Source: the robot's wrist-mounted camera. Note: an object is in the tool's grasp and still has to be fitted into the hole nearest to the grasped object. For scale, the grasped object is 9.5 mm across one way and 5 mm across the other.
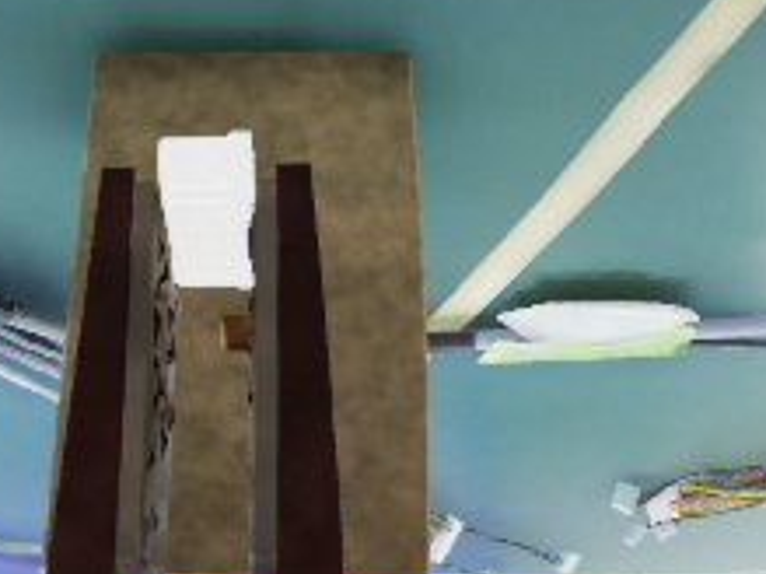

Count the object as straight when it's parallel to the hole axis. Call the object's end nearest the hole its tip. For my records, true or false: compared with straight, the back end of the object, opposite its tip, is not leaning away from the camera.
False

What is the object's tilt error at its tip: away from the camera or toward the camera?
The tip is off by 12° toward the camera.

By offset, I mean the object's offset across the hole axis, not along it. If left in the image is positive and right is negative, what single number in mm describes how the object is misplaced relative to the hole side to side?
+4.7 mm

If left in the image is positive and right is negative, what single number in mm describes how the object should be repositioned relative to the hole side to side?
-4.7 mm

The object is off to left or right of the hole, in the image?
Left

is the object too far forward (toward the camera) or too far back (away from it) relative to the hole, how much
too far forward, 8.1 mm

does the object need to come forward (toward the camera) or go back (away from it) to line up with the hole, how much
back, 8.1 mm
